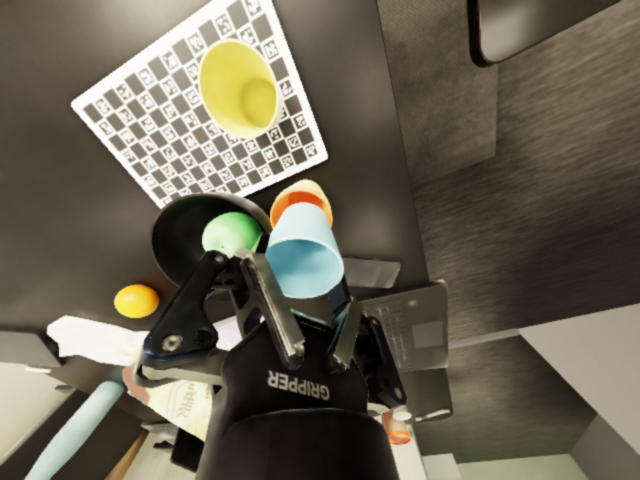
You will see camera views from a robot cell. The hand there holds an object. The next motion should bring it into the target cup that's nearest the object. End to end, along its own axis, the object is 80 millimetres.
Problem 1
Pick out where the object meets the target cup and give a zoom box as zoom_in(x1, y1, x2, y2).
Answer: zoom_in(230, 130, 380, 280)
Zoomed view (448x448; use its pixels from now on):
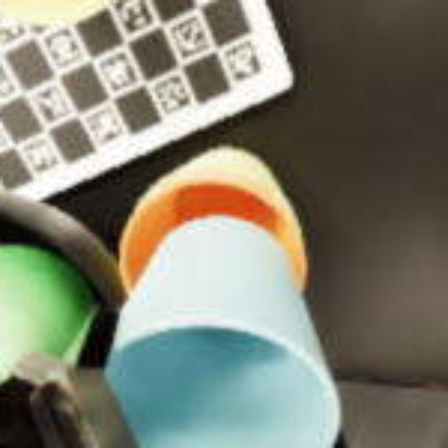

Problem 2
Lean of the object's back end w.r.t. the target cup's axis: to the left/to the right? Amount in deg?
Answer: Right, 3°

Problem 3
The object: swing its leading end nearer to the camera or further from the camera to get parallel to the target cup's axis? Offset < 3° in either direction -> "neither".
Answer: Further
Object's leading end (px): (222, 278)
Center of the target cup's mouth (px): (213, 270)
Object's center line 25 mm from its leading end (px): (219, 314)
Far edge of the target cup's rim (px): (197, 343)
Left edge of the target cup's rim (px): (125, 250)
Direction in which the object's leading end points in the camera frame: [-0.02, -0.61, 0.79]
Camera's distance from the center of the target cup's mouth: 23.8 cm

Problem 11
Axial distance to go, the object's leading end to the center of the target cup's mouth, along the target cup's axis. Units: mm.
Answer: Hard to tell at this size: probably 0 to 12 mm. A closer look would help.
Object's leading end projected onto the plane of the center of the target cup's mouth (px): (223, 273)
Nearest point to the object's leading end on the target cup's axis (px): (211, 275)
